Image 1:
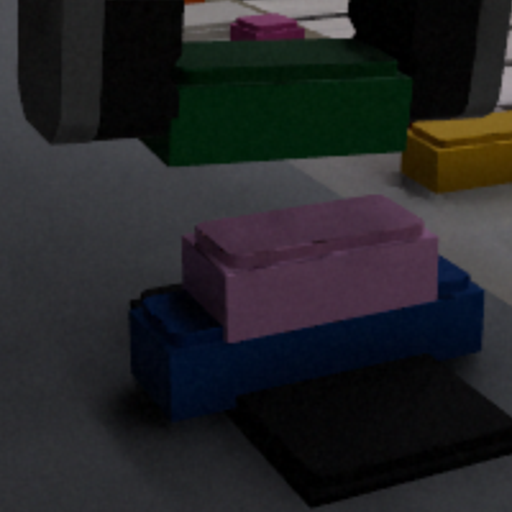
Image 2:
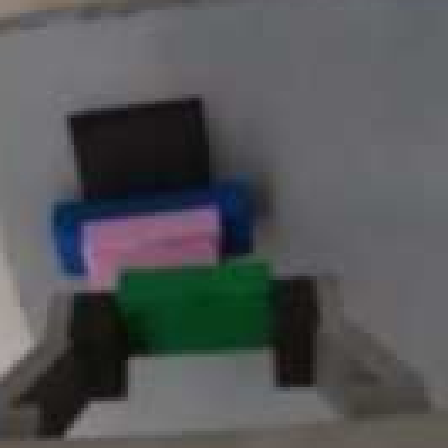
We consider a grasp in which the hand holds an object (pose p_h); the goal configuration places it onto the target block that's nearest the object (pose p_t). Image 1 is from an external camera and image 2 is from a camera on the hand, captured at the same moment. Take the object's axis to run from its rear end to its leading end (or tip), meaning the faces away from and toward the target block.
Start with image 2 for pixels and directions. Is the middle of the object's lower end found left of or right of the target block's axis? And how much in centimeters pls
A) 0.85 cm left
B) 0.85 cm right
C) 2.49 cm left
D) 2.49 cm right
B
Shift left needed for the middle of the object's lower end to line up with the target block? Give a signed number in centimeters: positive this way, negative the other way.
0.85
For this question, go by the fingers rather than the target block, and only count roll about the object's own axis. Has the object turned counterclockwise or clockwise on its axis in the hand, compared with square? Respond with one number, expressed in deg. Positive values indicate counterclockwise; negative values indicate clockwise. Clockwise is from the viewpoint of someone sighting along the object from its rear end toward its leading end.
-2
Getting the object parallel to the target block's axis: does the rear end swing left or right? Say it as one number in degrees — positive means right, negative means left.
4
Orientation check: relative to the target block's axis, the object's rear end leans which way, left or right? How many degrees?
Left, 4°
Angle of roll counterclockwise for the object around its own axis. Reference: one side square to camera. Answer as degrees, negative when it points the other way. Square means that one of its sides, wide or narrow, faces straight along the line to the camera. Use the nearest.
3
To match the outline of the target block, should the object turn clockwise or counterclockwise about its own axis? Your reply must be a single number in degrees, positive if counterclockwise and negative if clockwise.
2
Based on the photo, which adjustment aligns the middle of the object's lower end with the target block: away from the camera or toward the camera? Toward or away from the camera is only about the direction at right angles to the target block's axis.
Away
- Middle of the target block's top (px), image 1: [310, 222]
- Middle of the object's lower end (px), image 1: [267, 140]
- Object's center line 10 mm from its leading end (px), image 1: [272, 64]
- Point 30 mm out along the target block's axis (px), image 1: [311, 5]
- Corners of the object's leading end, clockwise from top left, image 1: [128, 129], [352, 117], [406, 151], [168, 167]
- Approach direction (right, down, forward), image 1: [-0.01, 0.94, 0.33]
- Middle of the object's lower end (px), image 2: [195, 294]
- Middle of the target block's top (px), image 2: [156, 272]
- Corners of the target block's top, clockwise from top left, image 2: [87, 257], [217, 241], [221, 286], [97, 301]
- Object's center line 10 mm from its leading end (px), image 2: [196, 326]
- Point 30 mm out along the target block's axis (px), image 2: [162, 368]
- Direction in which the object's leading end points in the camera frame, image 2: [0.00, -0.61, 0.80]
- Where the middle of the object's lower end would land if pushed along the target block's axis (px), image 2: [191, 251]
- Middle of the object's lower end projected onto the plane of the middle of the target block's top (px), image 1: [267, 244]
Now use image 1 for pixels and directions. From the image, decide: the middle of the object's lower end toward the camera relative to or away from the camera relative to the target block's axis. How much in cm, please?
Toward, 0.82 cm
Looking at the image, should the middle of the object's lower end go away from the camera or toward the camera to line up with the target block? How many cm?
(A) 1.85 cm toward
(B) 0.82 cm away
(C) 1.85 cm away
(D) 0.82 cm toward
B
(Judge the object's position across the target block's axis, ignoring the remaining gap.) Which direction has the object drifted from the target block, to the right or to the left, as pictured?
It has drifted to the left.
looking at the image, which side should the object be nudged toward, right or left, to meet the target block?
right
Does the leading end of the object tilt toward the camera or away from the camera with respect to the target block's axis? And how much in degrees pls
0°
